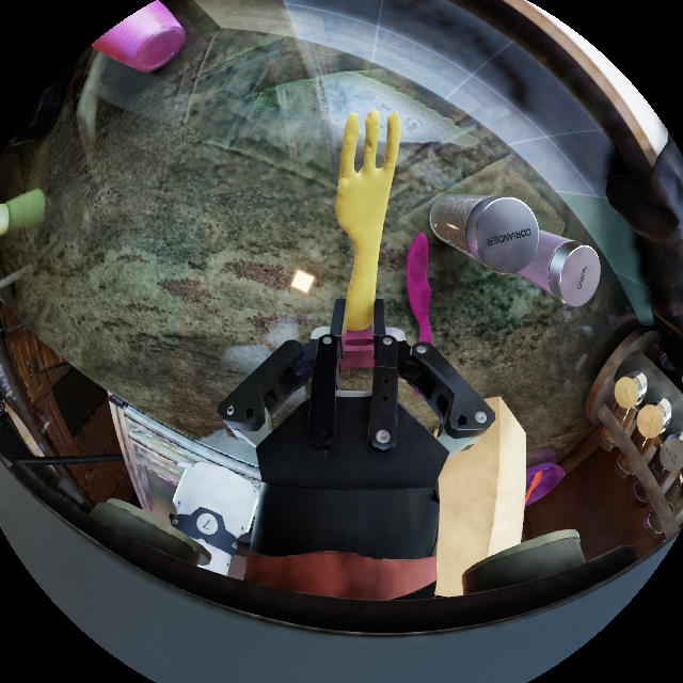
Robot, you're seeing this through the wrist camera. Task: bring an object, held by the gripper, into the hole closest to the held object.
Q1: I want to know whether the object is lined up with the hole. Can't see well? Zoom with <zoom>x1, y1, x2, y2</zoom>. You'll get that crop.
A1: <zoom>290, 250, 400, 360</zoom>
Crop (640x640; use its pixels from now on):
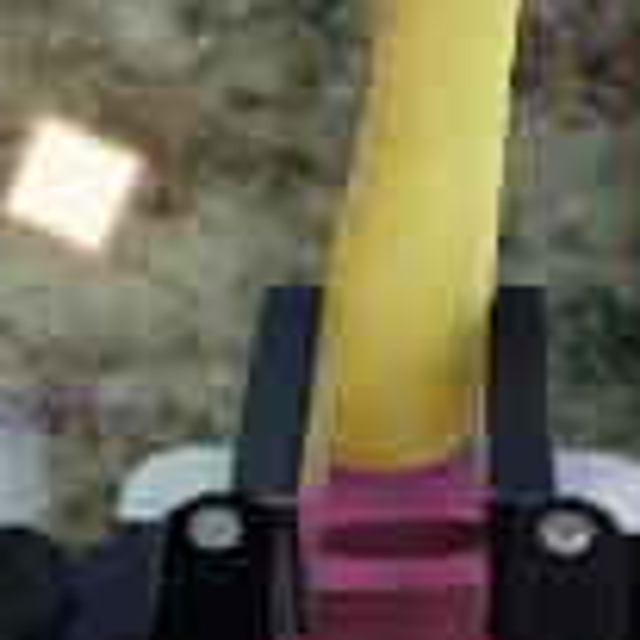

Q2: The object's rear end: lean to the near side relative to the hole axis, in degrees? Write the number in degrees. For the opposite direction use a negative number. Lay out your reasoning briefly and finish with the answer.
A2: If it were straight, the object would be seen about 30° from end-on
It's seen about 28° from end-on
Its rear end leans 30 - 28 = 2° to the near side, so its leading end points to the far side
Final answer: 2

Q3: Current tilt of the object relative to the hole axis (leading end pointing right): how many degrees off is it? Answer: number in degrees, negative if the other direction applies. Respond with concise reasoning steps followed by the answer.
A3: Leading end at (384, 465)
50 mm back along its center line: (401, 252)
If it were straight, that would be at (408, 241)
The difference has a component of 5.0 px left
At about 9.17 px/mm, that's 5.0 / 9.17 = 0.5 mm
Its rear end leans asin(0.5 / 50) = 1° that way, so its leading end points right
Final answer: 1

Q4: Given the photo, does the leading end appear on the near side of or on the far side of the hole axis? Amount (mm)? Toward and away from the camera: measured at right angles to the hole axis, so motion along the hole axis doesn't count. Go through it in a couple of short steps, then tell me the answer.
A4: Leading end at (384, 465), hole at (404, 538)
Gap along the axis ≈ 0.9 mm
Pushed straight in, it lands at (384, 468)
Its miss has a component of 67.4 px to the far side
Scale that way ≈ 6.51 px/mm
Offset = 67.4 / 6.51 = 10.4 mm
Final answer: 10.4 mm to the far side
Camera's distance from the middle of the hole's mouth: 20.9 cm
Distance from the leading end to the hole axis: 11.1 mm
